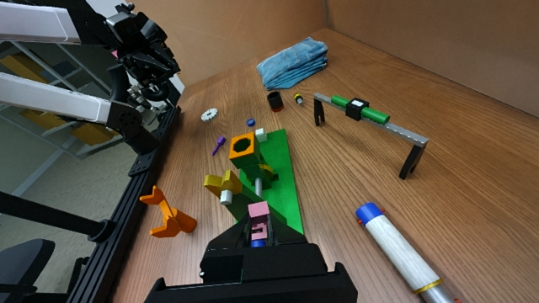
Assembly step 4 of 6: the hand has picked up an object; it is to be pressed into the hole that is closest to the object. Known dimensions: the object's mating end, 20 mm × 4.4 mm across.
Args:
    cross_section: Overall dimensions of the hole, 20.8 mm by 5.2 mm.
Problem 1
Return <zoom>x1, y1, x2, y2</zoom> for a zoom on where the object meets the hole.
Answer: <zoom>210, 170, 310, 270</zoom>
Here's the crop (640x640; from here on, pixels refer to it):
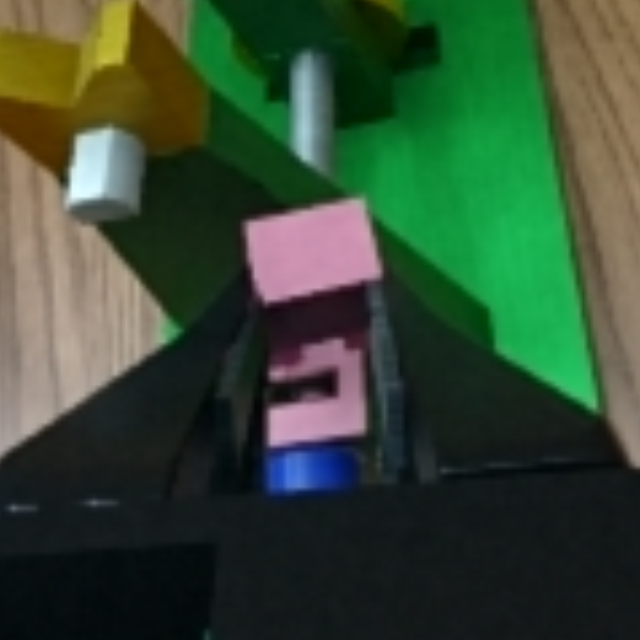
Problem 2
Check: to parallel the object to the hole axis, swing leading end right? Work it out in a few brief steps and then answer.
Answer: Leading end at [323, 350]
30 mm back along its center line: [316, 286]
If it were straight, that would be at [261, 294]
The difference has a component of 51.6 px right
At about 5.45 px/mm, that's 51.6 / 5.45 = 9.5 mm
Its rear end leans asin(9.5 / 30) = 18° that way, so its leading end points left
Answer: yes
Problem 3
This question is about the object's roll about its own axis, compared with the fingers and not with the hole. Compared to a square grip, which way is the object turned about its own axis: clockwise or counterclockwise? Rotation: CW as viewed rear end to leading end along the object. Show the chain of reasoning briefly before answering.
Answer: Across its leading end, its midline runs from [273, 362] to [372, 338]
Square in the fingers, that would run from [272, 354] to [373, 347]
So it's rolled about 9° counterclockwise
Answer: counterclockwise
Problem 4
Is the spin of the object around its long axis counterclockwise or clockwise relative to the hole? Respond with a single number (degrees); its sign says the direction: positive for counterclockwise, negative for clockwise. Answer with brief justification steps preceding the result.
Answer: Across its leading end, its midline runs from [273, 362] to [372, 338]
Matched to the hole, that would run from [272, 353] to [373, 348]
So it's rolled about 11° counterclockwise
Answer: 11
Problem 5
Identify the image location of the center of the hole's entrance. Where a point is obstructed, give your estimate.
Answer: [289, 390]
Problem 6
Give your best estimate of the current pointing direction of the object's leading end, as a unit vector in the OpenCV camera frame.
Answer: [0.00, 0.69, 0.73]
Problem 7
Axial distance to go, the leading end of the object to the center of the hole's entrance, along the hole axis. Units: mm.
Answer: 15.5 mm
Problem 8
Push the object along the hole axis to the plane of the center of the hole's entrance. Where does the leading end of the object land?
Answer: [350, 375]
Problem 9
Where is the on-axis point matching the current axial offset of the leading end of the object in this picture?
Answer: [259, 366]
